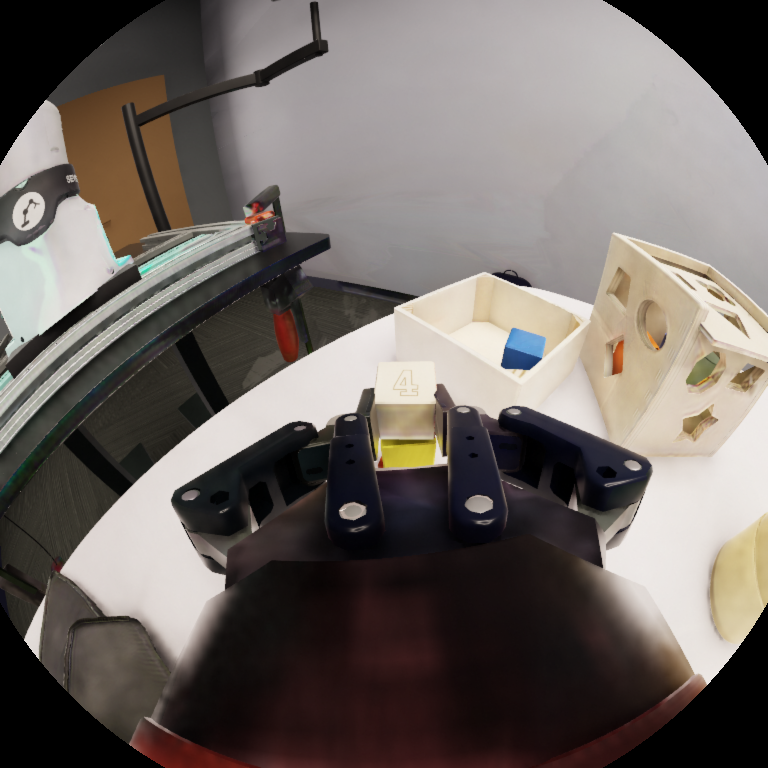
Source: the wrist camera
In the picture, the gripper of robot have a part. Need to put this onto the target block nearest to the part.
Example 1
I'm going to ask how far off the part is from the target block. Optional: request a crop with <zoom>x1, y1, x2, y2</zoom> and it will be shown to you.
<zoom>350, 350, 470, 470</zoom>
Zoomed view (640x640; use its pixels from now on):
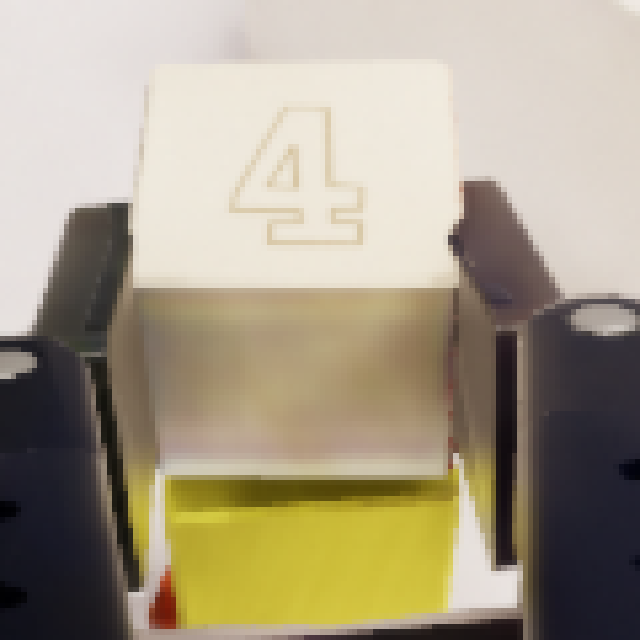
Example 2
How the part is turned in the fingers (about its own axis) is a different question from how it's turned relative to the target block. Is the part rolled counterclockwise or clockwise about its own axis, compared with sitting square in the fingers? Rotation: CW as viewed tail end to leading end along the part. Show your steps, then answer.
Across its leading end, its midline runs from [164, 365] to [449, 363]
Square in the fingers, that would run from [163, 374] to [448, 354]
So it's rolled about 5° clockwise
So: Clockwise
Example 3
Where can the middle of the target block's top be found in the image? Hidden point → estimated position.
[302, 392]
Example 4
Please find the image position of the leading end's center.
[306, 364]
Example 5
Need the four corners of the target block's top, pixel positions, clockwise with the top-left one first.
[156, 296], [426, 277], [465, 498], [161, 520]
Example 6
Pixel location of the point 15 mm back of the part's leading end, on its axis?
[301, 264]
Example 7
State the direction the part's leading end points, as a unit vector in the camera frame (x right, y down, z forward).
[0.09, 0.72, 0.69]
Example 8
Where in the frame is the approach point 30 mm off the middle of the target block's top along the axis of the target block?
[296, 183]
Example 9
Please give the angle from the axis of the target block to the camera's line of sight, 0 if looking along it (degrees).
40
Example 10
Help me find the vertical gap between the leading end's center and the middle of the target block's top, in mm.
4.7
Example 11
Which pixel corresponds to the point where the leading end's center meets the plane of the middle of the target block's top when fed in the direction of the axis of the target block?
[307, 393]
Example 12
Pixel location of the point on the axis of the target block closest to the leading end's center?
[301, 363]
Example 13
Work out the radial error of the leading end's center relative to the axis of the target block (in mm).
0.5
